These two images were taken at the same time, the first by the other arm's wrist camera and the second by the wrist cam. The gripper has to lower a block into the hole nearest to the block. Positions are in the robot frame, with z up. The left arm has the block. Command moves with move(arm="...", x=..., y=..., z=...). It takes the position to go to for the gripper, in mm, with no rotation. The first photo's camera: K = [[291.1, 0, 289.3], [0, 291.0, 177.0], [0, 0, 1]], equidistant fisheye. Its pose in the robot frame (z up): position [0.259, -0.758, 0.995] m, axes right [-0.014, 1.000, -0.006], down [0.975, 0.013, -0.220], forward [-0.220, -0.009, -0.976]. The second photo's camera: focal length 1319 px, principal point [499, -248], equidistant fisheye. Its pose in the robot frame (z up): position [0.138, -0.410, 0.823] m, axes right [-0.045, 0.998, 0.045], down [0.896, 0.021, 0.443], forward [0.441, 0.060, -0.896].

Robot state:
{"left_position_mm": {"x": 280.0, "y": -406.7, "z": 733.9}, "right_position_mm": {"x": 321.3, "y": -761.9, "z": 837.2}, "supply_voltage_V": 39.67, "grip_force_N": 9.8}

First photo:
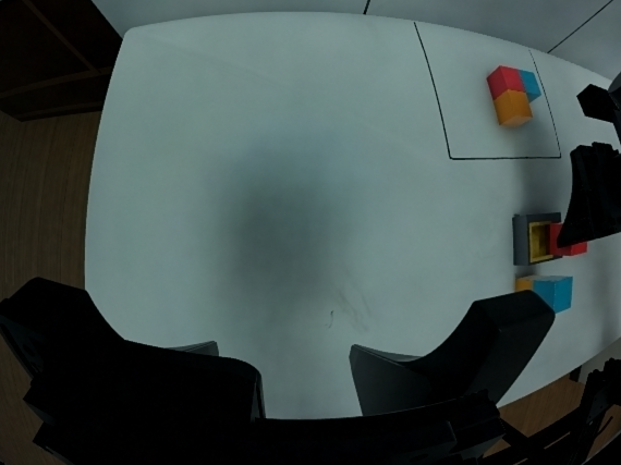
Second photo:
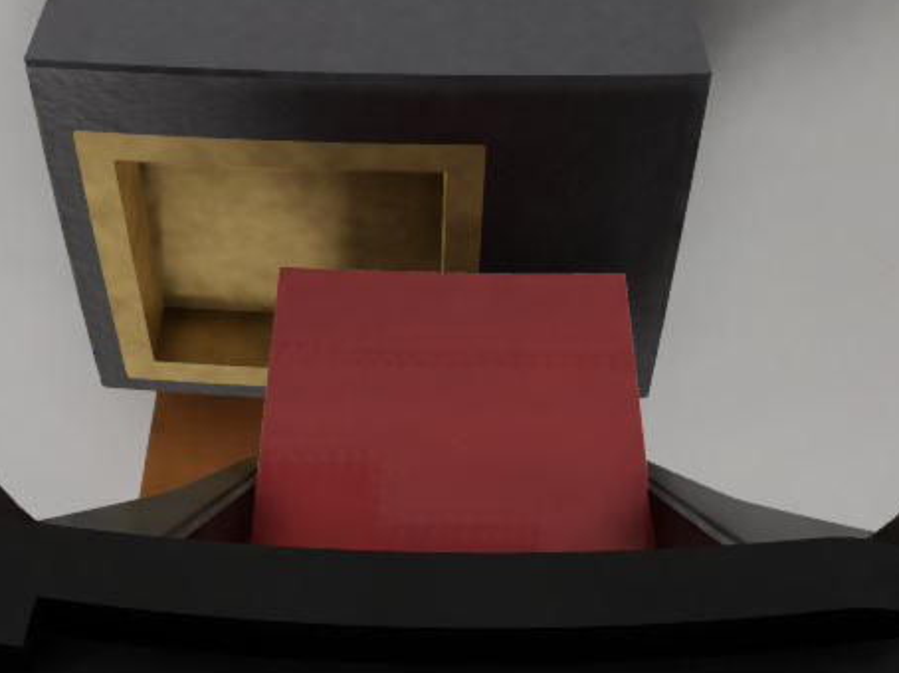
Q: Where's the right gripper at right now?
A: {"x": 321.3, "y": -761.9, "z": 837.2}

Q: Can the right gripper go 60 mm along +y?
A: move(arm="right", x=321.3, y=-701.9, z=837.2)
